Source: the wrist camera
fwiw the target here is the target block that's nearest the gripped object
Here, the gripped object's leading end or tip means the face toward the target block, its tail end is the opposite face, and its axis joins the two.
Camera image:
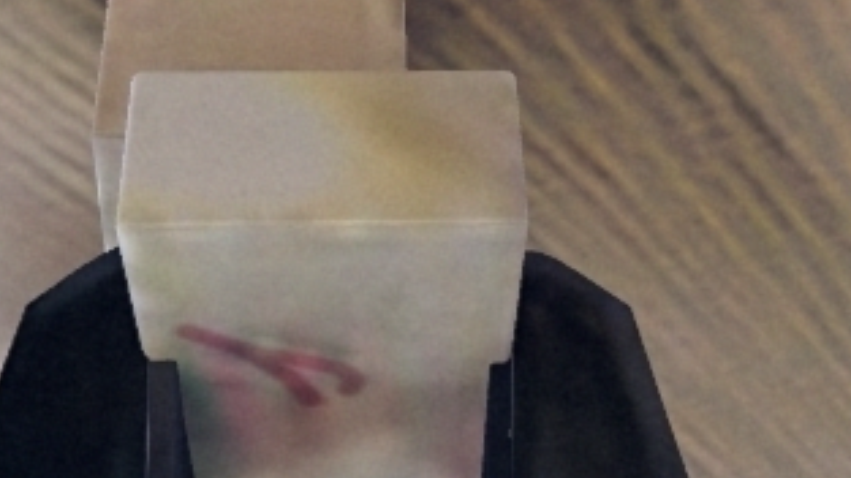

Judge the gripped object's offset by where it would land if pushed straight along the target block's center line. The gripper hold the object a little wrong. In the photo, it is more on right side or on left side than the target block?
Right side
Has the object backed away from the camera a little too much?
No
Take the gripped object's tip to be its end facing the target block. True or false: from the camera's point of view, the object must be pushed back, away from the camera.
True
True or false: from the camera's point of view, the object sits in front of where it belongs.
True
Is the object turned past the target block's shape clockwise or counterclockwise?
counterclockwise
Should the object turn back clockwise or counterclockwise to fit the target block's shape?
clockwise
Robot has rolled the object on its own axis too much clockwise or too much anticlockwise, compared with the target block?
anticlockwise
